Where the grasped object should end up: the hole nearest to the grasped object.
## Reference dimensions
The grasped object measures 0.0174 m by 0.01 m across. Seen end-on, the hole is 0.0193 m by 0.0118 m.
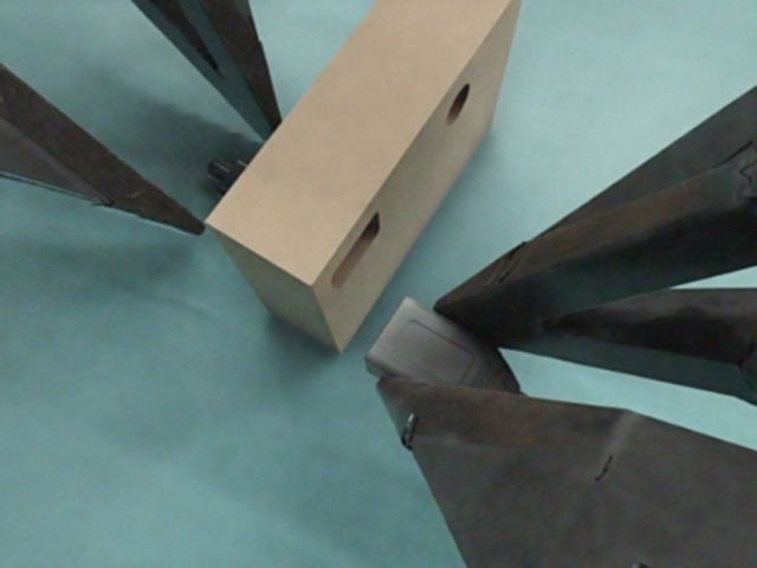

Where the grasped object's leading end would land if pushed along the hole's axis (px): x=329, y=299
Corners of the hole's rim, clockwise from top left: x=378, y=209, x=380, y=230, x=335, y=296, x=329, y=279
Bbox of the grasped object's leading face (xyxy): [361, 292, 405, 371]
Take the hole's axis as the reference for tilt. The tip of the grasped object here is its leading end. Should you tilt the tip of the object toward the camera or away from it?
toward
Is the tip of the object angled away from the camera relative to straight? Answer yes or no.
yes
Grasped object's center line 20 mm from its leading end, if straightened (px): x=463, y=380
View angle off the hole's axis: 75°
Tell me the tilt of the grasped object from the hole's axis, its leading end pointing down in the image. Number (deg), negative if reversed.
+1
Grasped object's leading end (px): x=384, y=332
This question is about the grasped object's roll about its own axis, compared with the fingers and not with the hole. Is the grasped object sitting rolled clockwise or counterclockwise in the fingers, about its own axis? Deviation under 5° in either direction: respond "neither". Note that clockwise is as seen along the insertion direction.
neither
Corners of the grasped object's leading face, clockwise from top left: x=405, y=292, x=405, y=311, x=363, y=371, x=361, y=356
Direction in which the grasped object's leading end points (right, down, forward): [-0.84, -0.47, 0.27]
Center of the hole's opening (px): x=356, y=253
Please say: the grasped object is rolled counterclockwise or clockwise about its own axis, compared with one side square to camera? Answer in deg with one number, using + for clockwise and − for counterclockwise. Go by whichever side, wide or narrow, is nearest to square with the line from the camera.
+18
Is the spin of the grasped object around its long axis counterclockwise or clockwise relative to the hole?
Clockwise
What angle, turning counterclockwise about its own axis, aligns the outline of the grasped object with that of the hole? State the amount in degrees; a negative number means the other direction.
+7
